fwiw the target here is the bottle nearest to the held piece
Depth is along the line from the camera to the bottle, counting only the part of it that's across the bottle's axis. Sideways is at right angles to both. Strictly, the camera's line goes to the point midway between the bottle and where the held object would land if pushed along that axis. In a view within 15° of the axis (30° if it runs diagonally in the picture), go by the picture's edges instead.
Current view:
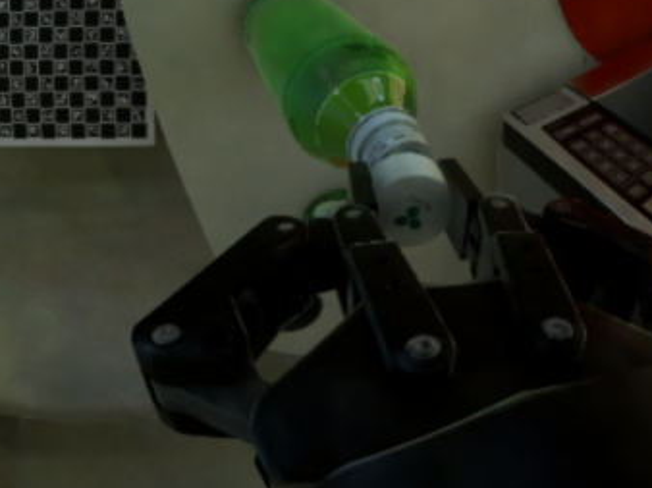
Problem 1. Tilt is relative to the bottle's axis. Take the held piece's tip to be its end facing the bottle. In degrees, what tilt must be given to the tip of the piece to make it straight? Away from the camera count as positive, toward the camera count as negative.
-16°
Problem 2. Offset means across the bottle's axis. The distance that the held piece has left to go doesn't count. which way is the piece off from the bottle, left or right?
left
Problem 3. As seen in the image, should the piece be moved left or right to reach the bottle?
Right
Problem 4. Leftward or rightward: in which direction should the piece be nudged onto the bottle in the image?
Rightward
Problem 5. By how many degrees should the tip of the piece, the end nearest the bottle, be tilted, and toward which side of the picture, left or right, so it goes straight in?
9° to the left
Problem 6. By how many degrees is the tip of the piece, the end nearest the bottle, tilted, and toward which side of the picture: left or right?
9° to the right
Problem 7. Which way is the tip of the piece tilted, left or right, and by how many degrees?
Right, 9 degrees
